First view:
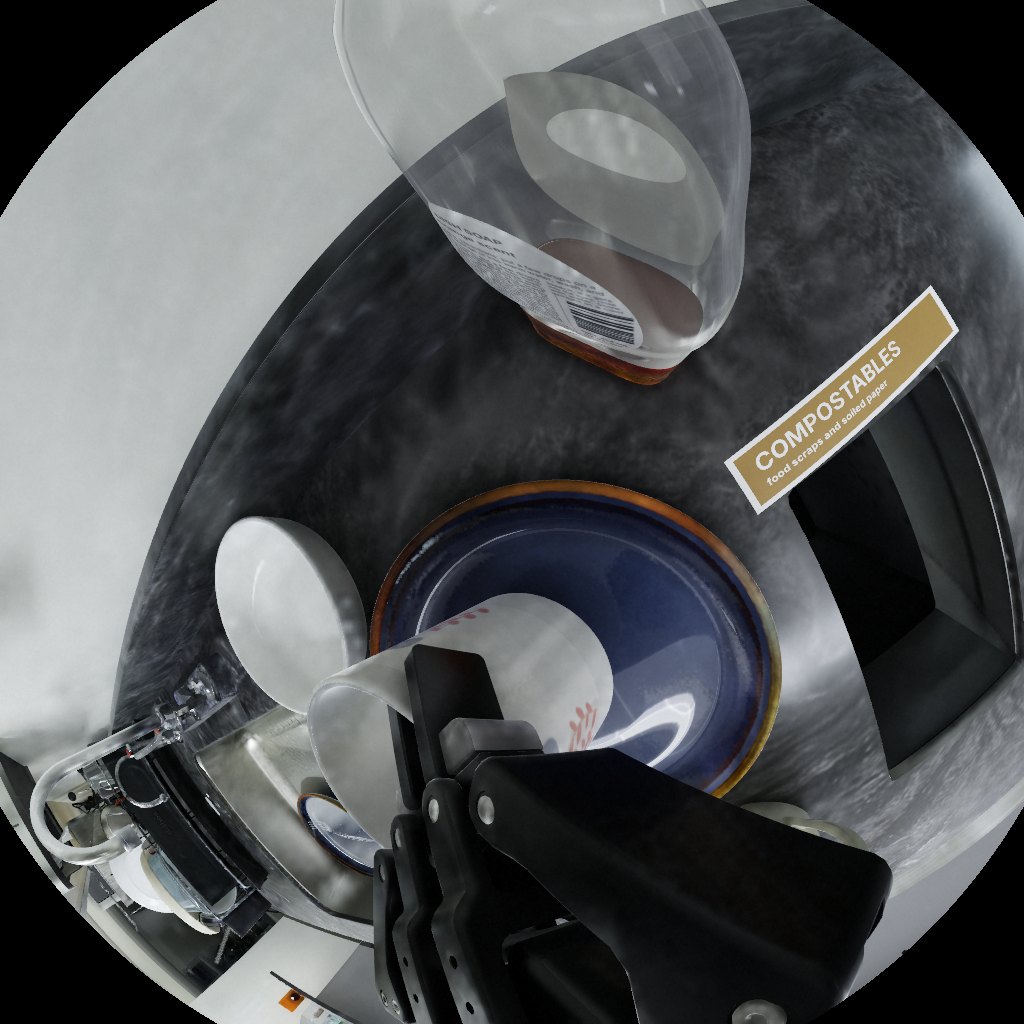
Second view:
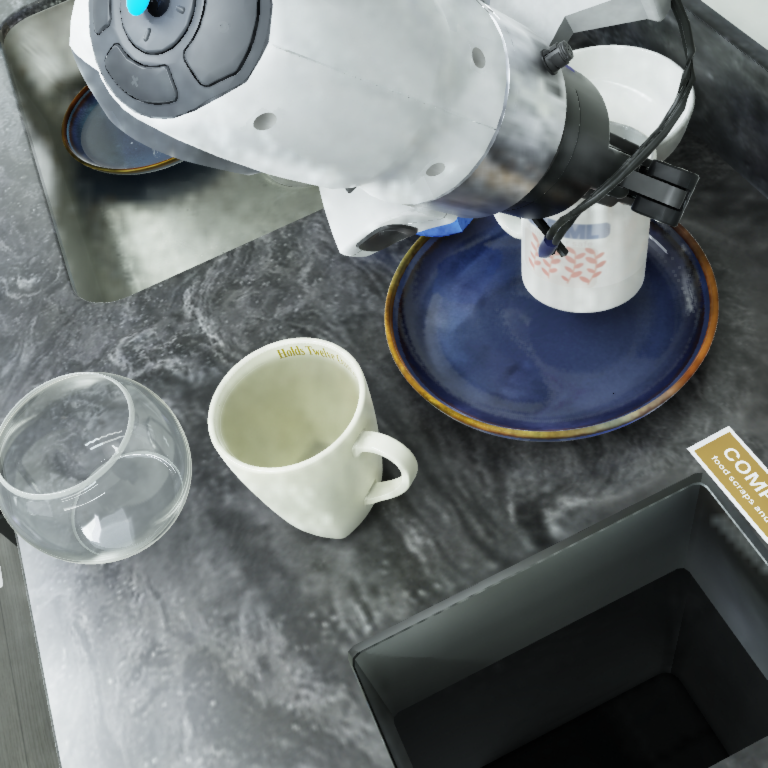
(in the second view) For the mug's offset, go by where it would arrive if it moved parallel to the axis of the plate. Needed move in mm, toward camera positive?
8.5 mm
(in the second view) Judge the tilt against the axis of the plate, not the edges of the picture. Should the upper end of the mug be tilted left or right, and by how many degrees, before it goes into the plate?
Left, 3.2 degrees
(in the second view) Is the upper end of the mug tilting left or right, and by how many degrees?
Right, 3.2 degrees
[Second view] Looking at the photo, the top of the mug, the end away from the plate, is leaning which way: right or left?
right
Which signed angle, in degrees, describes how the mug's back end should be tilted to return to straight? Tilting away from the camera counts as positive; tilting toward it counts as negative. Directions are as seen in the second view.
-10.1°
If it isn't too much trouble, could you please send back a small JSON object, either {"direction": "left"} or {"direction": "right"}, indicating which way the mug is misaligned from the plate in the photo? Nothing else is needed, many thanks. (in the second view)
{"direction": "right"}
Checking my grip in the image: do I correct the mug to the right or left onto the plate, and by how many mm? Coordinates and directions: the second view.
Left, 25.3 mm
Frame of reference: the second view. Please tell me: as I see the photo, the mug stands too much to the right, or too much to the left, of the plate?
Too much to the right
